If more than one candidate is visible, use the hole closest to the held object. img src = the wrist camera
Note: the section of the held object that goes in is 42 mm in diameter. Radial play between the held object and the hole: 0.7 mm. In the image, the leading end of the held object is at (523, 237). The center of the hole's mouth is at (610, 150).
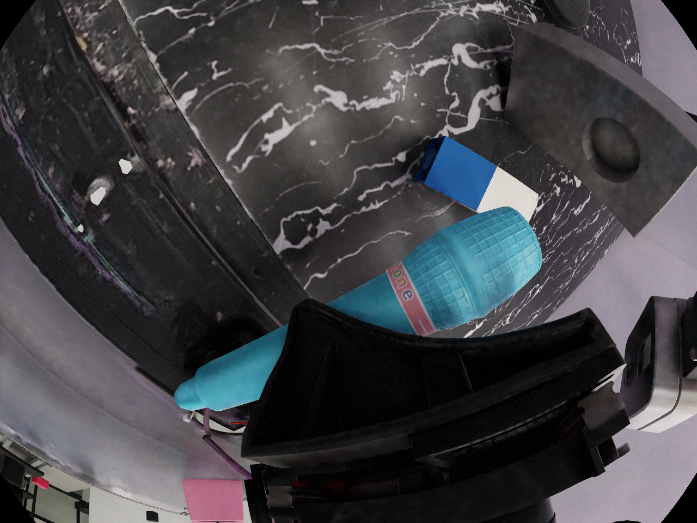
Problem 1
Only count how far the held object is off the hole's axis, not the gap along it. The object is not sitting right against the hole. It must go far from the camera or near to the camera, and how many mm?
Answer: Near to the camera, by 14.7 mm.

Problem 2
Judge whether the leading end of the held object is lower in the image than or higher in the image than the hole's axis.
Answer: lower

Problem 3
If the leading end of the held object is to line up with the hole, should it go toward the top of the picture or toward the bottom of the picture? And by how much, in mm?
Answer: 3.1 mm up

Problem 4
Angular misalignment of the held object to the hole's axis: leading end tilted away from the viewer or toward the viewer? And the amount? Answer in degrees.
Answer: 11.3° toward

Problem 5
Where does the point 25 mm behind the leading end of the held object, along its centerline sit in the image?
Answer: (482, 261)

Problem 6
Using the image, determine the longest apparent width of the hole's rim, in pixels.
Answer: 70

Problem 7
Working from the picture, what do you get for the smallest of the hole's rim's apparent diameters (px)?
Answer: 51

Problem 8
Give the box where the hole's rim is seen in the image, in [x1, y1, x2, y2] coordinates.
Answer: [582, 116, 639, 182]

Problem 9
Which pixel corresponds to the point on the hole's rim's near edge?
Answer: (629, 130)

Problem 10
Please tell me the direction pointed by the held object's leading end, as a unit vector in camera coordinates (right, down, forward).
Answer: [0.87, -0.47, -0.18]

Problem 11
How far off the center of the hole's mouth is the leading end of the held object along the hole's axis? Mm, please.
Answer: 93.1 mm

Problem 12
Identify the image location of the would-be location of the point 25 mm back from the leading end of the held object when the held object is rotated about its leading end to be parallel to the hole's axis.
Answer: (488, 265)

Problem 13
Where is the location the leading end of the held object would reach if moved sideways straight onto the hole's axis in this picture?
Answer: (533, 220)

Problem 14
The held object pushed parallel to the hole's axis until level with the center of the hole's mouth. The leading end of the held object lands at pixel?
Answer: (601, 166)
